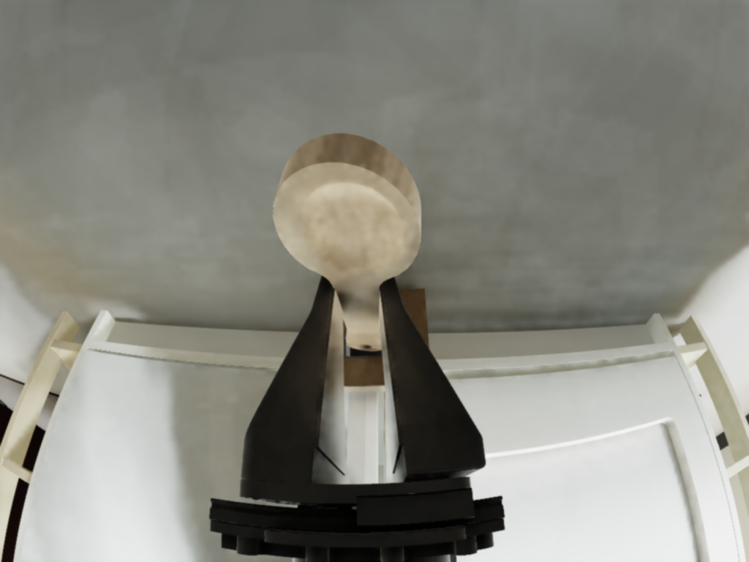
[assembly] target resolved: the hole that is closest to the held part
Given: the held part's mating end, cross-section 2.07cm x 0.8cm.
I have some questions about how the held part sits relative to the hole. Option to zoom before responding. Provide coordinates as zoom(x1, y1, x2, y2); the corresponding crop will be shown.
zoom(320, 290, 420, 390)
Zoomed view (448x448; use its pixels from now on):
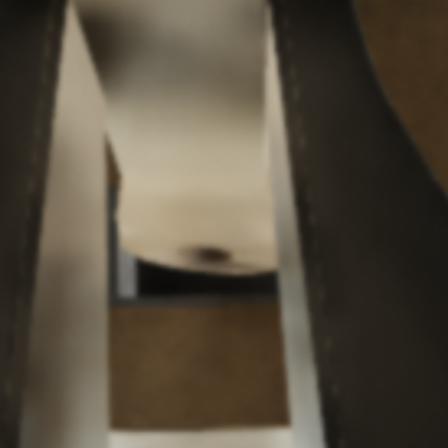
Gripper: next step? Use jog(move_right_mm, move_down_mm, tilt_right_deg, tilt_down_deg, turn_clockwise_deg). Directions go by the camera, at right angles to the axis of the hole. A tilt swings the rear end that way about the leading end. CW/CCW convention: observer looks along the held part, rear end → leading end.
jog(0.6, -0.8, 1, 0, -6)
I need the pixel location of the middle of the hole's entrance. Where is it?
[217, 244]
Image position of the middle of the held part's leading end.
[212, 242]
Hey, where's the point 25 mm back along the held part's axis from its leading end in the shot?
[203, 191]
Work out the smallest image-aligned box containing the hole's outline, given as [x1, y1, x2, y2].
[118, 192, 319, 296]
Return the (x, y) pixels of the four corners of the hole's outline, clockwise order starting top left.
[118, 196], [315, 192], [319, 292], [118, 296]
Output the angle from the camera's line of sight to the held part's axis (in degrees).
13.7
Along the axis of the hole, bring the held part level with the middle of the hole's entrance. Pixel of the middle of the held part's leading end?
[213, 250]
